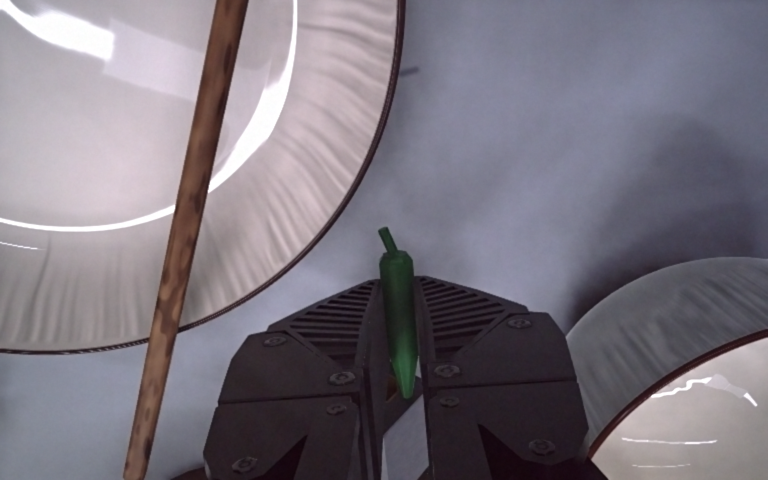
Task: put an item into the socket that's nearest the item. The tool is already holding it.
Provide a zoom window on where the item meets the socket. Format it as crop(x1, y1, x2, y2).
crop(350, 280, 520, 450)
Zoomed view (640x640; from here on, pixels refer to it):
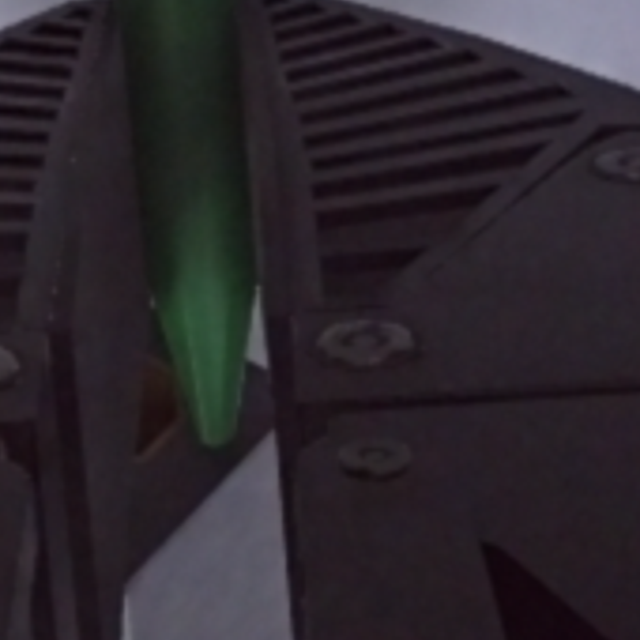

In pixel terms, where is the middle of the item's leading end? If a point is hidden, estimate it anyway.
(216, 439)

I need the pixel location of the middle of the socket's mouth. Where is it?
(105, 404)

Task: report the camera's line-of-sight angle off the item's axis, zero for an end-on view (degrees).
58.0

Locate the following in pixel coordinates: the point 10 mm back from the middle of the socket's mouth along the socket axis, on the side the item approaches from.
(95, 320)

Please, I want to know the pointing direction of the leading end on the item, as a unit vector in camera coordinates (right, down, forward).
[0.09, 0.96, 0.26]

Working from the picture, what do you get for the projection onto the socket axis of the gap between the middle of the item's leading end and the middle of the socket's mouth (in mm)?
0.8

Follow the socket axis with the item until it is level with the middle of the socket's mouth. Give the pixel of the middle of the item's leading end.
(217, 445)

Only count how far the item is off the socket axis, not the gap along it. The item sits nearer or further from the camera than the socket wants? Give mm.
Nearer, 6.0 mm.

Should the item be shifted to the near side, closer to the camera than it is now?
No

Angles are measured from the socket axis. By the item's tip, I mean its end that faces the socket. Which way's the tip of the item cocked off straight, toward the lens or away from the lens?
Toward

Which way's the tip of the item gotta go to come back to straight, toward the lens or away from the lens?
Away
